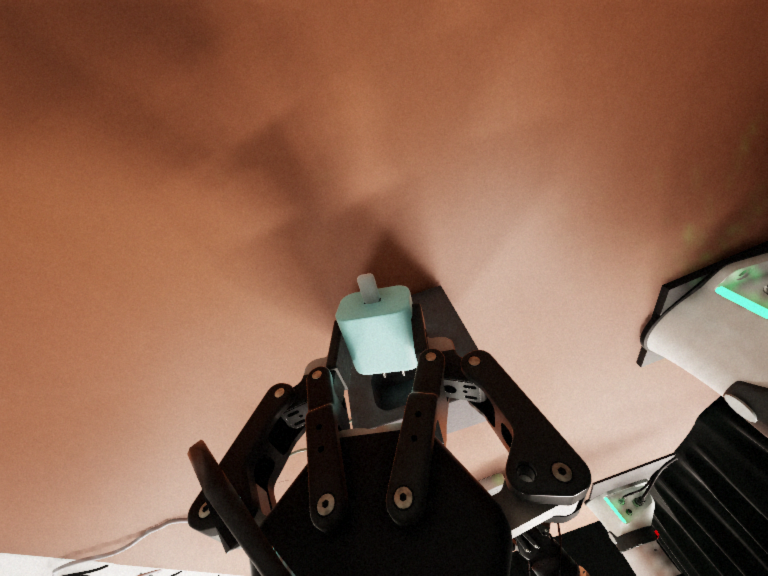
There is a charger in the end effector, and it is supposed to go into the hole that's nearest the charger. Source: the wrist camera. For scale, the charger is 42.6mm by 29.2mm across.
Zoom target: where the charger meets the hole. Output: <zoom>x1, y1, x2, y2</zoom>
<zoom>310, 250, 520, 460</zoom>
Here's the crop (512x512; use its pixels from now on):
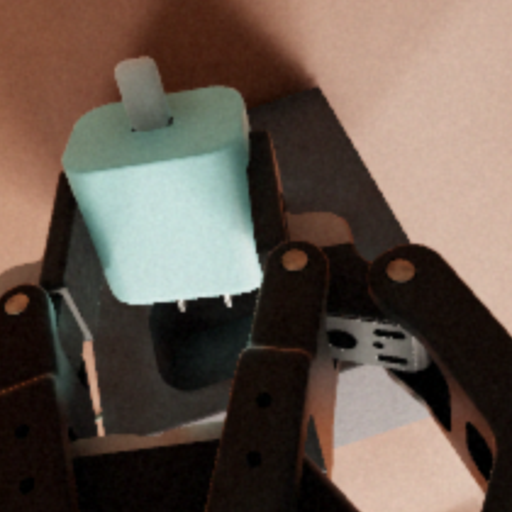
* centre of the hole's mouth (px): (230, 321)
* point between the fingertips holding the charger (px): (171, 169)
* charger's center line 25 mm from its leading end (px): (184, 231)
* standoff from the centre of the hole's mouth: 17 mm
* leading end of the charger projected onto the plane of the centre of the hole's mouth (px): (219, 333)
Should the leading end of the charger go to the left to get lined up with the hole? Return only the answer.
no
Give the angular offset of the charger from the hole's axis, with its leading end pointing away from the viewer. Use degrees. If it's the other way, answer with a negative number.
-11.9
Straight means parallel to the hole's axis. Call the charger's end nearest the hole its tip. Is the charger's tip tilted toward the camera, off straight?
Yes.
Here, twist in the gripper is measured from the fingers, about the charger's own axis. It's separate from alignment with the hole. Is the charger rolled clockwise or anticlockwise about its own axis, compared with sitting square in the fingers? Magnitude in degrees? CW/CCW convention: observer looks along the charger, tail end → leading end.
3.4° clockwise
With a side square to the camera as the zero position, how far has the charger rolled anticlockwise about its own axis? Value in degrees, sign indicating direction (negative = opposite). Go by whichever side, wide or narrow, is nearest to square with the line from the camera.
-15.8
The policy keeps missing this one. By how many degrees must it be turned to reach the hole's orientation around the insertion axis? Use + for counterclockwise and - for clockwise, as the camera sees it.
14.5°
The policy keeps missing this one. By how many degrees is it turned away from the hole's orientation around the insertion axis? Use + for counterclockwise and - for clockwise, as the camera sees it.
-14.5°
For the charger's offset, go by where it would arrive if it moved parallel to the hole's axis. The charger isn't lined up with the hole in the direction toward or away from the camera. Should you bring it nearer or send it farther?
Farther
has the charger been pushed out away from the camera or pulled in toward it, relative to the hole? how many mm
pulled in toward the camera, 2 mm
